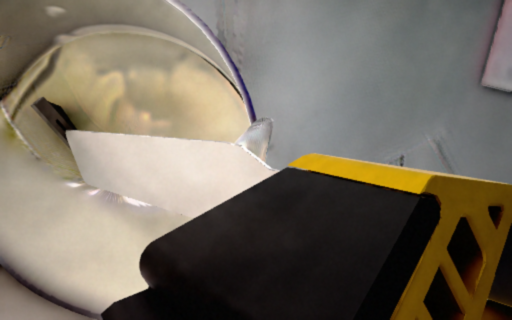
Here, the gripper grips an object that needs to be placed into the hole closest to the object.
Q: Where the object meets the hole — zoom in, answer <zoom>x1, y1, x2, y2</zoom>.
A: <zoom>40, 90, 170, 220</zoom>
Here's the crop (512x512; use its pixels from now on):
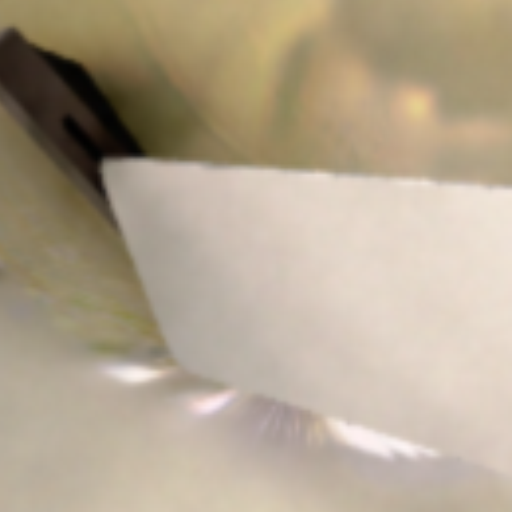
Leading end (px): [136, 262]
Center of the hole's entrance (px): [143, 206]
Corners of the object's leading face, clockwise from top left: [98, 173], [104, 171], [173, 348], [168, 351]
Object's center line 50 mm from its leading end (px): [232, 283]
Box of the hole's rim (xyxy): [59, 114, 225, 295]

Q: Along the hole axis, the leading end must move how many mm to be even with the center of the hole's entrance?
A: Unclear from nearly end-on: roughly 0 to 37 mm. A side view would settle it.
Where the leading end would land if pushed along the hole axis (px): [131, 261]
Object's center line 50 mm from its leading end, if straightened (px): [210, 275]
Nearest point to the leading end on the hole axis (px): [149, 207]

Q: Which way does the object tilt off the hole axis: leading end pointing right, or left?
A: Left

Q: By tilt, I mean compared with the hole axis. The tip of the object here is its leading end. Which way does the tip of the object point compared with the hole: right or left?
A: Left

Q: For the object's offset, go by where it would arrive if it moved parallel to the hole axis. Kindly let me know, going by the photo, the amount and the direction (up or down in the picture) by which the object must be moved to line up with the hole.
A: Up, 9.4 mm

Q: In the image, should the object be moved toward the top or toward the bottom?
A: Top

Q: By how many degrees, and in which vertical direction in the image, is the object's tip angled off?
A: 2° up

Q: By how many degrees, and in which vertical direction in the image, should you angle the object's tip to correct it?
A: 2° down

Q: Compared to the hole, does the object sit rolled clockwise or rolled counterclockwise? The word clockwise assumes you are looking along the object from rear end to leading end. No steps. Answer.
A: Clockwise

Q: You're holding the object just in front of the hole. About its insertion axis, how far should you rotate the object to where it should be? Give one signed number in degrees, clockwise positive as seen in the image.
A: -20°
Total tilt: 4°
